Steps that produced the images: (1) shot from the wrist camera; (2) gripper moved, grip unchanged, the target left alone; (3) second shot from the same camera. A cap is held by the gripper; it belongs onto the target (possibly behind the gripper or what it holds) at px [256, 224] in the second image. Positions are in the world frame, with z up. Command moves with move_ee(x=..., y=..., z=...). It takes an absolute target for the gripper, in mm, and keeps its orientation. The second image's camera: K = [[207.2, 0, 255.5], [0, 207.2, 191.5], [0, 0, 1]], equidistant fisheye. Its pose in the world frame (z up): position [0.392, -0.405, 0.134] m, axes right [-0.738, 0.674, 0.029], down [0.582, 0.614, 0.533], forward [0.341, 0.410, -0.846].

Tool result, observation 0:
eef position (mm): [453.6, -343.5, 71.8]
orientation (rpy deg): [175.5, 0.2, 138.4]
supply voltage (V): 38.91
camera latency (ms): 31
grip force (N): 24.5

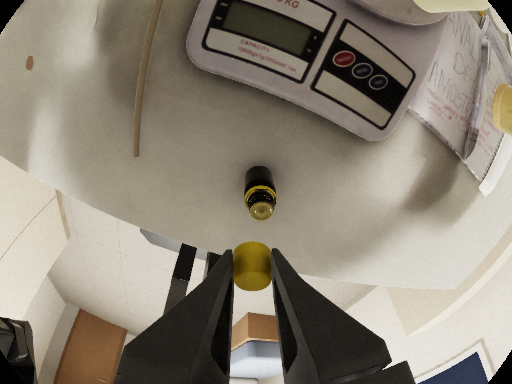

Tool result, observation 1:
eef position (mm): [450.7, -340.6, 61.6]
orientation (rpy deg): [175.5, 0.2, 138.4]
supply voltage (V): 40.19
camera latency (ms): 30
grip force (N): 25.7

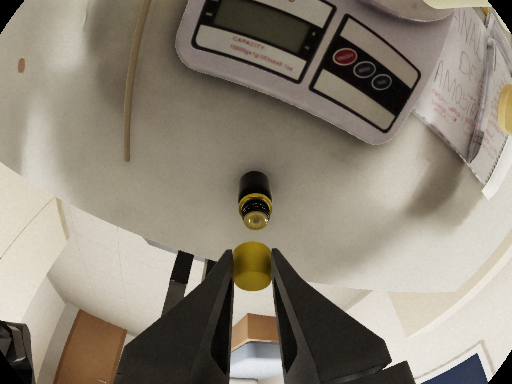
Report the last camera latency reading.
30 ms

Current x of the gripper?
450.7 mm
